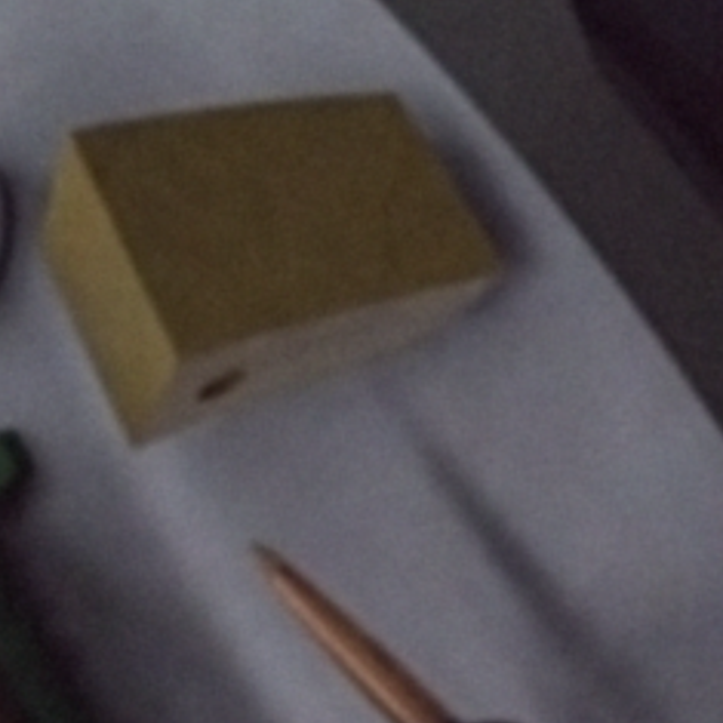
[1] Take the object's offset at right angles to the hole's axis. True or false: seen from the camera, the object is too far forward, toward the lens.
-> False
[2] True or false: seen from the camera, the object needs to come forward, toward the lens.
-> True
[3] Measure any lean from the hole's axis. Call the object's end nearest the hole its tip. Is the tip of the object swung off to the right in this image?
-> No.
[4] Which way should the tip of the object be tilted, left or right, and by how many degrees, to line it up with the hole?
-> Right, 16 degrees
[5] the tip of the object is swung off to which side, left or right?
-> left
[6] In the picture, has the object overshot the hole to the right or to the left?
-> It has overshot to the left.
